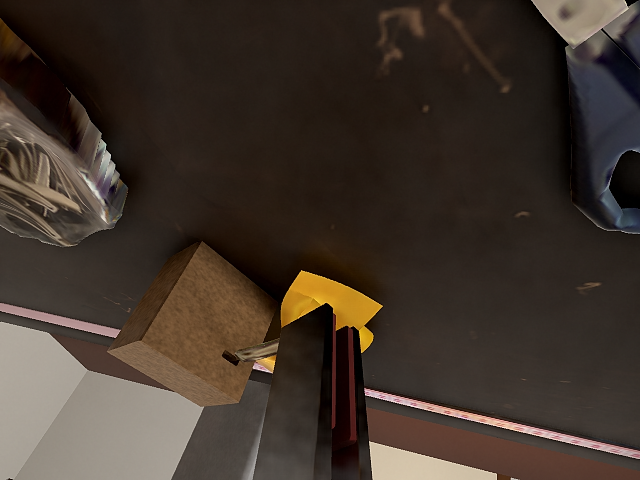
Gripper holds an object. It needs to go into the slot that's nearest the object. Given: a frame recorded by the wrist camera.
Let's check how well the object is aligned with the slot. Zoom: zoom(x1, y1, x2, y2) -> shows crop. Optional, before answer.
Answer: zoom(200, 300, 300, 400)
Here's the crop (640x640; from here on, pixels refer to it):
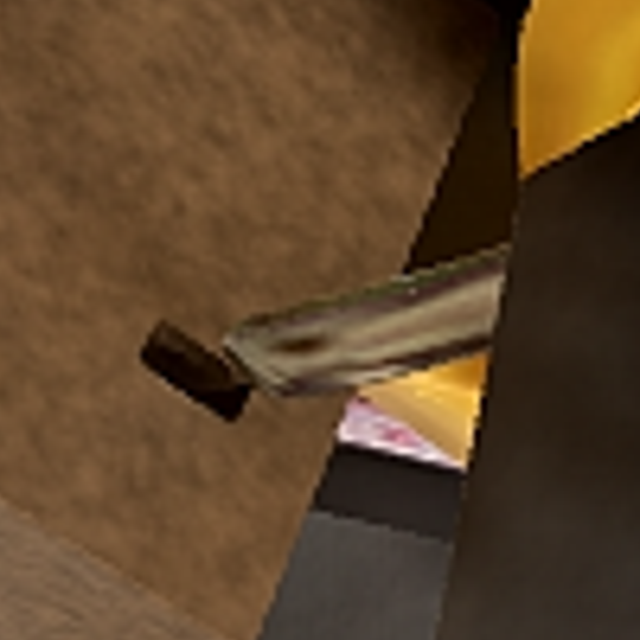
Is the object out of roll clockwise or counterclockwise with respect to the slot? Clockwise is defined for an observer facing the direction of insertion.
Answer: clockwise
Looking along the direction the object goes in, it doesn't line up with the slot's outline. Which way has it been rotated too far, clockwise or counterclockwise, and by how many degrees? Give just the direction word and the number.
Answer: clockwise 12
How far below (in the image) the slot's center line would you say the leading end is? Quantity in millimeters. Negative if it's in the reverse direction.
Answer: 0.3
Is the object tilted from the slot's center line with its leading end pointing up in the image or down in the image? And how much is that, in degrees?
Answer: down, 1 deg
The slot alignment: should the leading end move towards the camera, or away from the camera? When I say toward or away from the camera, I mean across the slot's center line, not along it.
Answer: towards
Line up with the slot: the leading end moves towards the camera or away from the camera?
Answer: towards
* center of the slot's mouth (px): (196, 372)
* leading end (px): (243, 366)
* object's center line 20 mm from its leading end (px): (433, 321)
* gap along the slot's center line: 3.0 mm
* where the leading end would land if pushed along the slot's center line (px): (218, 372)
